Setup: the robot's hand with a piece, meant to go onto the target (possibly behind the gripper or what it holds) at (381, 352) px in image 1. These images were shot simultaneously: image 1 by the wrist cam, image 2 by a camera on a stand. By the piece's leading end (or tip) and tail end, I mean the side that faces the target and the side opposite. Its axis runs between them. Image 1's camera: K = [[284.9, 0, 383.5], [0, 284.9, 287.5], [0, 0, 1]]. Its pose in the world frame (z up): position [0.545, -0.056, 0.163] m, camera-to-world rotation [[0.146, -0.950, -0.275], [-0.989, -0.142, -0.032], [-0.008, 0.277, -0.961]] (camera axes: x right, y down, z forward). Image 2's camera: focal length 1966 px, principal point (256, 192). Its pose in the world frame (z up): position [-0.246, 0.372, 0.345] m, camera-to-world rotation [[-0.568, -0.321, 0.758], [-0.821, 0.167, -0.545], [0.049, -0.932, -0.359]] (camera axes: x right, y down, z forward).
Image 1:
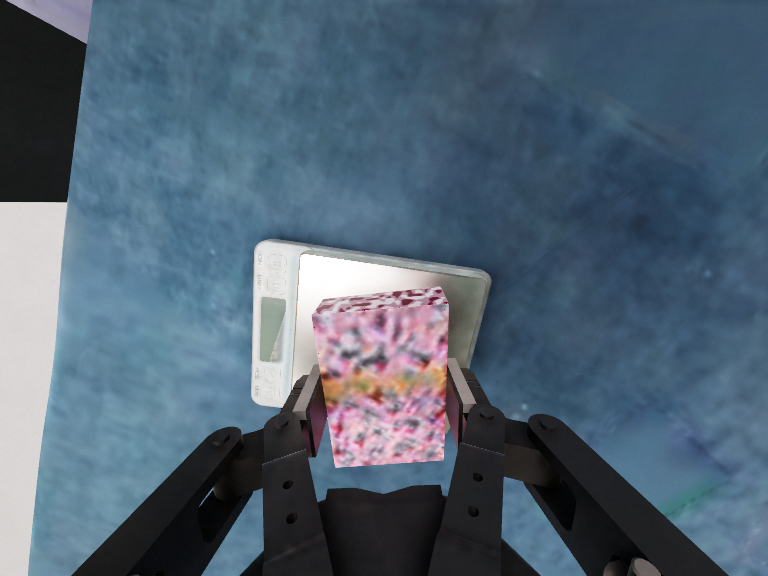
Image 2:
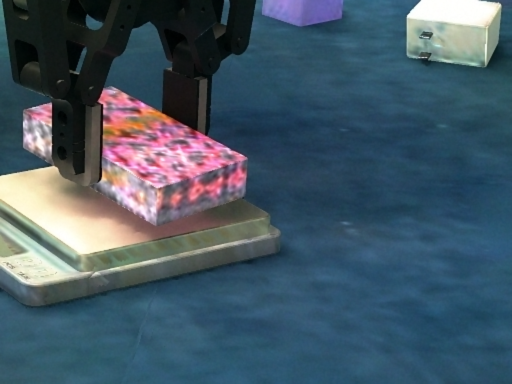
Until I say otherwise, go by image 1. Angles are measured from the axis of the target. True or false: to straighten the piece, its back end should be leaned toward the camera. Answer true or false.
true

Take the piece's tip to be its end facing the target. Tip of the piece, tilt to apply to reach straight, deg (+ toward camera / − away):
-6°

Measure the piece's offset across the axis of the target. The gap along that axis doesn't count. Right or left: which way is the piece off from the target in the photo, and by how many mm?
Right, 2.5 mm

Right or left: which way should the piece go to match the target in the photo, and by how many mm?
Left, 2.5 mm

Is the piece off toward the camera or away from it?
away

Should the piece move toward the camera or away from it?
toward

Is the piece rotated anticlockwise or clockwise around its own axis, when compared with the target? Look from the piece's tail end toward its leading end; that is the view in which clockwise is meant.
Anticlockwise
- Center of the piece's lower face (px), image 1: (385, 371)
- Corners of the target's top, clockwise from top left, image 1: (298, 250), (490, 278), (449, 436), (287, 415)
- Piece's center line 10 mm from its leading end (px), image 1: (385, 384)
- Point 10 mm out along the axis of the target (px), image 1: (380, 361)
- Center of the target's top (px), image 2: (120, 197)
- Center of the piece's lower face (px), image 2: (130, 171)
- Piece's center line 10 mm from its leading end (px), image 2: (133, 151)
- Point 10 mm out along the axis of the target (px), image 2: (120, 176)
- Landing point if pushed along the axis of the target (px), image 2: (130, 199)
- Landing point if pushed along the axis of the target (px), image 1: (385, 358)

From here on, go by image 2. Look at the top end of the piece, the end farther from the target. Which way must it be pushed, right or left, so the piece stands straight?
Left
